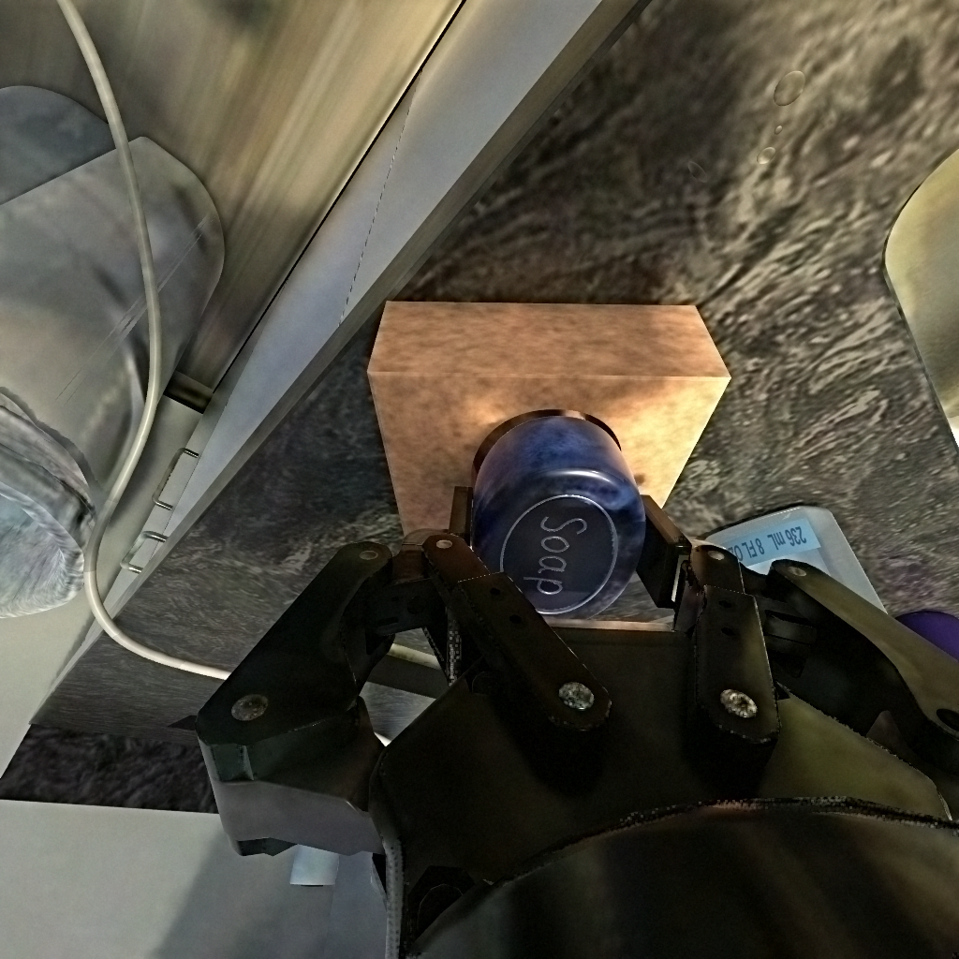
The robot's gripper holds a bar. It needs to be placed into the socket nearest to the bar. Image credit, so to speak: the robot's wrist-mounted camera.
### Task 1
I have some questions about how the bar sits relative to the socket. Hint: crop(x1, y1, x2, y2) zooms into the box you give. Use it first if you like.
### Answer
crop(390, 300, 730, 640)
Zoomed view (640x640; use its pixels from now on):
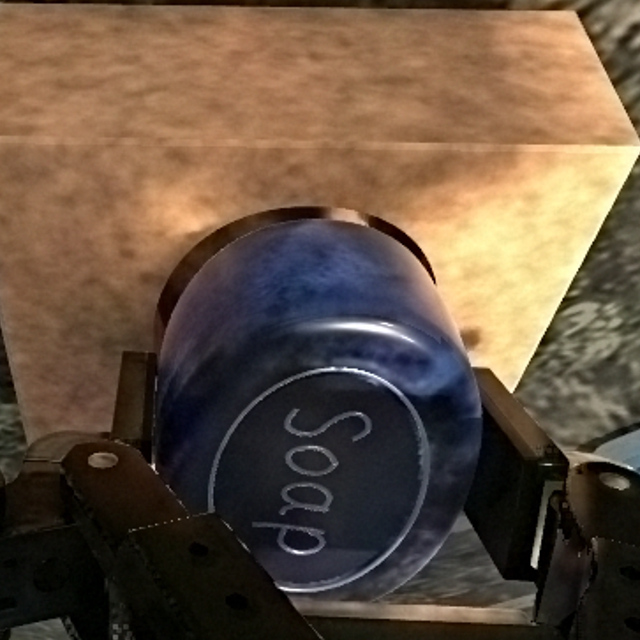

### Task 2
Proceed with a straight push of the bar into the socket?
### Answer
Not yet. Tilt the bar's rear end 3 degrees left and 14 degrees farther from the camera, pivoting on its leading end. Move the bar 5 mm farther from the camera. Then push it straight in.

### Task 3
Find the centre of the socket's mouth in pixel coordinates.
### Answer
(290, 344)

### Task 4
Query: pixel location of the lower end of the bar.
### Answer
(296, 381)

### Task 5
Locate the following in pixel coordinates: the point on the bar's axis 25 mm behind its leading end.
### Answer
(313, 474)

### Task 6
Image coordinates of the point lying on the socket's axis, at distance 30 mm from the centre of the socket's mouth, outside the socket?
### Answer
(300, 469)

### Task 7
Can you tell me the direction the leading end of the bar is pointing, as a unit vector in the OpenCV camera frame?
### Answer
[0.00, -0.60, 0.80]

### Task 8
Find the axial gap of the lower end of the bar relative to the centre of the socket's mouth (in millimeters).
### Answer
14 mm

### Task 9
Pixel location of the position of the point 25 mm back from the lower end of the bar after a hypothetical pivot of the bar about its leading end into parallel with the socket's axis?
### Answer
(307, 495)

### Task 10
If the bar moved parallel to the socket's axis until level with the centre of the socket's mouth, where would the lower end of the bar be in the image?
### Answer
(292, 327)
